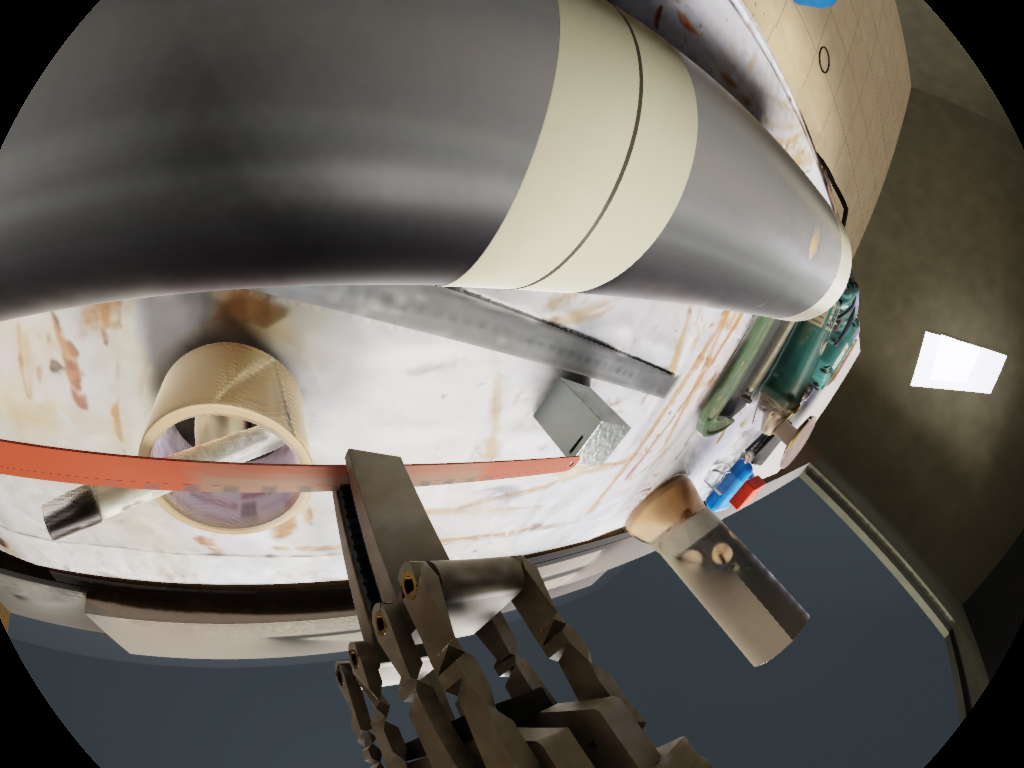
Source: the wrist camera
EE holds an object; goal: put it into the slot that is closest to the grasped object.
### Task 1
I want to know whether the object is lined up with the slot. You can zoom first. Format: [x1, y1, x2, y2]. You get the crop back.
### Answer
[500, 410, 610, 520]
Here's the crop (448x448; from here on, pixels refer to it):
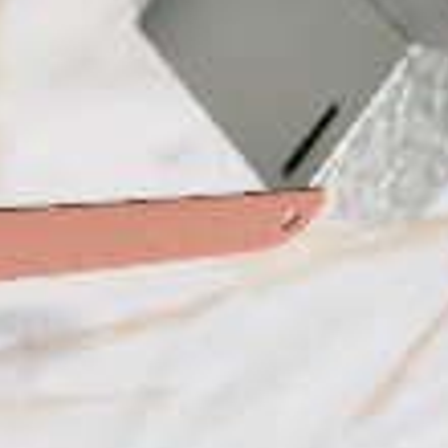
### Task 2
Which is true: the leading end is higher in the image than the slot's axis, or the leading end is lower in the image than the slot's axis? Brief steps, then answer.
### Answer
Leading end at (311, 215), slot at (310, 140)
Gap along the axis ≈ 6.0 mm
Pushed straight in, it lands at (334, 217)
Its miss has a component of 73.3 px down in the image
Scale that way ≈ 6.17 px/mm
Offset = 73.3 / 6.17 = 11.9 mm
So: Lower
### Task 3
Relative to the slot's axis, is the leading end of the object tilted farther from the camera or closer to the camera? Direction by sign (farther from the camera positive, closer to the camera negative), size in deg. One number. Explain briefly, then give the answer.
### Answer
Leading end at (311, 215)
50 mm back along its center line: (124, 233)
If it were straight, that would be at (85, 194)
The difference has a component of 40.3 px closer to the camera
At about 5.33 px/mm, that's 40.3 / 5.33 = 7.6 mm
Its tail end leans asin(7.6 / 50) = 9° that way, so its leading end points farther from the camera
So: 9
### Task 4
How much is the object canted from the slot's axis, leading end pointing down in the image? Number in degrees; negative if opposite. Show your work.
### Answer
Leading end at (311, 215)
50 mm back along its center line: (124, 233)
If it were straight, that would be at (85, 194)
The difference has a component of 32.8 px down in the image
At about 7.48 px/mm, that's 32.8 / 7.48 = 4.4 mm
Its tail end leans asin(4.4 / 50) = 5° that way, so its leading end points up in the image
So: -5
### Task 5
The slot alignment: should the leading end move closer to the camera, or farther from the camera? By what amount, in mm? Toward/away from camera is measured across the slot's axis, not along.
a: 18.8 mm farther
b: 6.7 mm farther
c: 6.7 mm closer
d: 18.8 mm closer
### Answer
b
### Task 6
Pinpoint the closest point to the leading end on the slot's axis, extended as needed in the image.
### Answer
(288, 137)
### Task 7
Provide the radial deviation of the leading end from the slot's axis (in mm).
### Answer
13.7 mm
